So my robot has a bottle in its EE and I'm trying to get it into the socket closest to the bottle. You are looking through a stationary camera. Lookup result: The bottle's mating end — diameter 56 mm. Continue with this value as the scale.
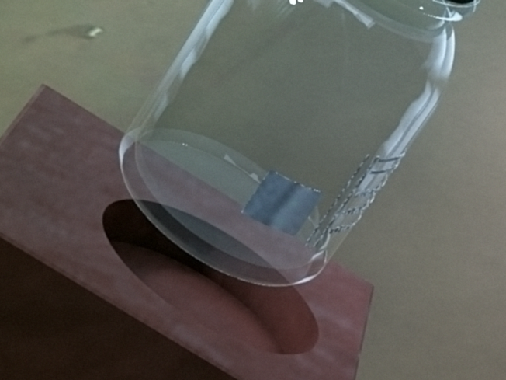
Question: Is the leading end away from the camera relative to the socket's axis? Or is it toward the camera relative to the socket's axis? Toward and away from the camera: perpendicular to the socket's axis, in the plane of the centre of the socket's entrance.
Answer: away
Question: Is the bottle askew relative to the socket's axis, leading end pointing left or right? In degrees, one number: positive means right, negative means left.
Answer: -1
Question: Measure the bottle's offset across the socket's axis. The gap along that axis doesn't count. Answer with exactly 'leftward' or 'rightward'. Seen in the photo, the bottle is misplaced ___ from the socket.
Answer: leftward
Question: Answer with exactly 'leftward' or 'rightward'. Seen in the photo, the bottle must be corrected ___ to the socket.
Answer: rightward
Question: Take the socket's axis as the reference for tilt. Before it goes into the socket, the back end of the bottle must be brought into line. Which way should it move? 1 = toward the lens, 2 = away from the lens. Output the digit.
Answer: 2
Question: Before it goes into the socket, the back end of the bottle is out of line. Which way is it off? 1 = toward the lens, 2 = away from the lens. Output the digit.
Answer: 1
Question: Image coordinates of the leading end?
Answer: (217, 212)
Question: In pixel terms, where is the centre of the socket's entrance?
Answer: (212, 275)
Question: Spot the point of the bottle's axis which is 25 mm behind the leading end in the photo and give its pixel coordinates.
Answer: (271, 131)
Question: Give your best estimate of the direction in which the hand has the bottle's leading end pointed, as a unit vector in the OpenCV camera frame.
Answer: [-0.53, 0.72, 0.45]
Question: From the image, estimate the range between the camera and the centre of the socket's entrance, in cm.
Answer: 51.9 cm
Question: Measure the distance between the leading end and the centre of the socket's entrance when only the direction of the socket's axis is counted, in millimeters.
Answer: 5.2 mm
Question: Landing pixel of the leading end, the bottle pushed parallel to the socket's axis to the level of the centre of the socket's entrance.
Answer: (205, 229)
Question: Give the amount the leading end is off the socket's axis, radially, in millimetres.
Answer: 23.7 mm
